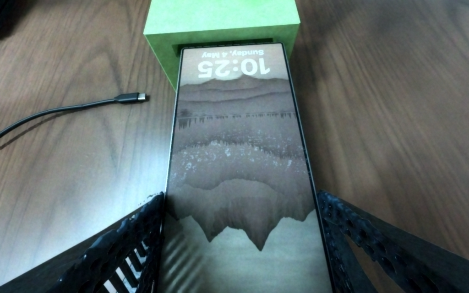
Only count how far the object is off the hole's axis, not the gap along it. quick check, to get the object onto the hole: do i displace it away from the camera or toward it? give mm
away from the camera, 2.0 mm

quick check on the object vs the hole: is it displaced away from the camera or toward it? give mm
toward the camera, 2.0 mm

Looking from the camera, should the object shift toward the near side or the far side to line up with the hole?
Far side

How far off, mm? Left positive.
-7.1 mm
